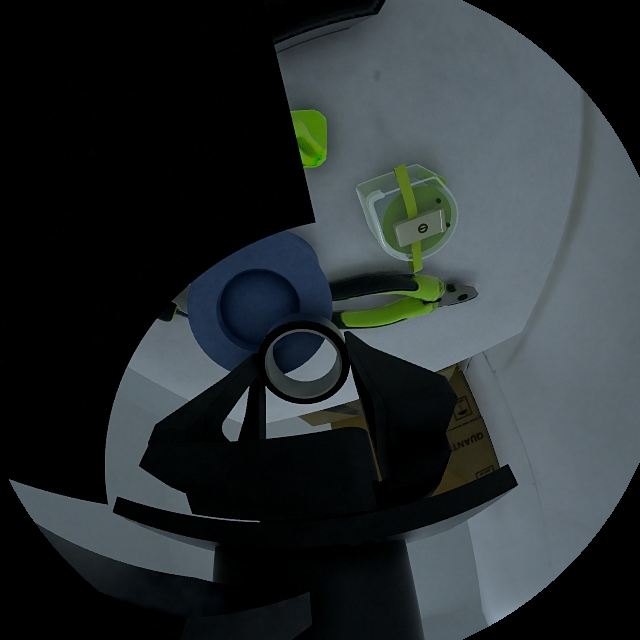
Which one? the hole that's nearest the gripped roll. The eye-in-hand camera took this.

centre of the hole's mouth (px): (258, 312)
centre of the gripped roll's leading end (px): (304, 353)
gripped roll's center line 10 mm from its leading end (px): (303, 360)
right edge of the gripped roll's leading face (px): (346, 352)
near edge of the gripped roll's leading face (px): (303, 312)
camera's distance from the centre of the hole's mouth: 14.5 cm
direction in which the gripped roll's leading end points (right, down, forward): [-0.02, -0.26, 0.97]
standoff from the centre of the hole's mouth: 6.5 mm
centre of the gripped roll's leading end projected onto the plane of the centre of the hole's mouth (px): (303, 349)
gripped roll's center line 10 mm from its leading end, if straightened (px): (306, 360)
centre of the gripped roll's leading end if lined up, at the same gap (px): (257, 315)
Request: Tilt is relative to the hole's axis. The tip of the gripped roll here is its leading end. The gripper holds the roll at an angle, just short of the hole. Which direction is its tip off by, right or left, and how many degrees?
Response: Right, 9 degrees
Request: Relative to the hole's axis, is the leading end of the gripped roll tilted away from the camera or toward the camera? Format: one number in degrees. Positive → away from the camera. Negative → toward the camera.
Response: 2
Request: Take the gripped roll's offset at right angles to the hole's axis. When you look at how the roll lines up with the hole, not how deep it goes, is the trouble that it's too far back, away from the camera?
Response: Yes
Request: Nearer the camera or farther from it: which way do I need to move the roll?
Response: Nearer the camera.
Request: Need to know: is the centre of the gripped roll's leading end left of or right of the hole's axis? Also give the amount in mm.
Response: right, 26.4 mm
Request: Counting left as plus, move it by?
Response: 26.4 mm
